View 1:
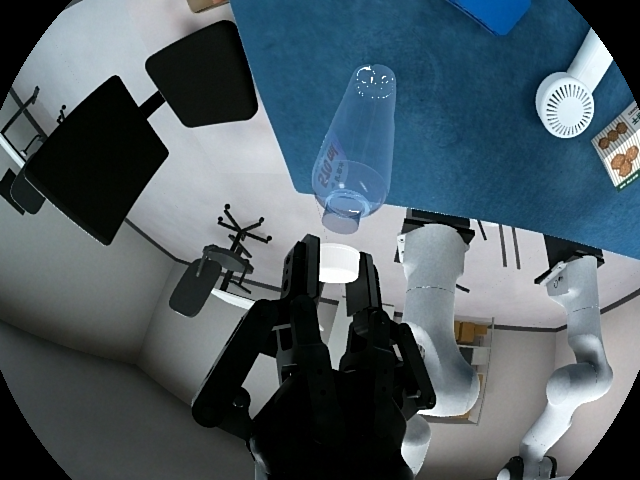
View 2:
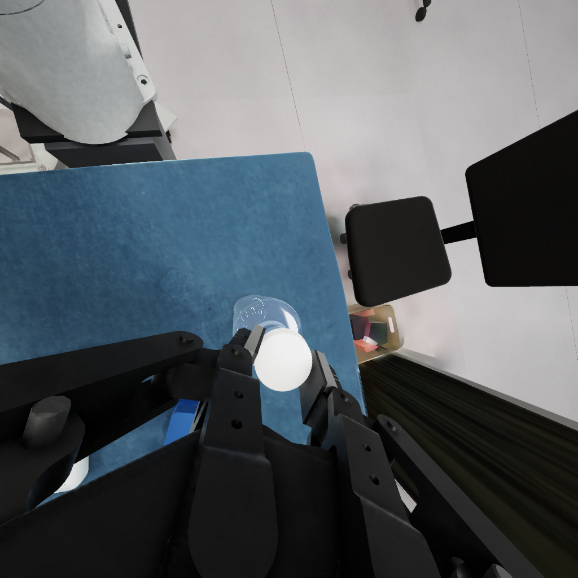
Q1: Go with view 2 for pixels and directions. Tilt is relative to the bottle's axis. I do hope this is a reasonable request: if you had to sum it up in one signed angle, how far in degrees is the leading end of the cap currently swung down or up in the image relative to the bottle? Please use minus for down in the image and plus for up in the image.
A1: -3°
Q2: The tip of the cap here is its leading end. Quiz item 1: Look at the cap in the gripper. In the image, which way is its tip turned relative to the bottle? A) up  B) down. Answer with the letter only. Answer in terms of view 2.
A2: B
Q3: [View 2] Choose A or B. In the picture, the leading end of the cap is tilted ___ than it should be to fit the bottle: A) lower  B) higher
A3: A
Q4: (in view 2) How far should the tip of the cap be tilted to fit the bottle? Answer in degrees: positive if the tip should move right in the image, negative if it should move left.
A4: -10°
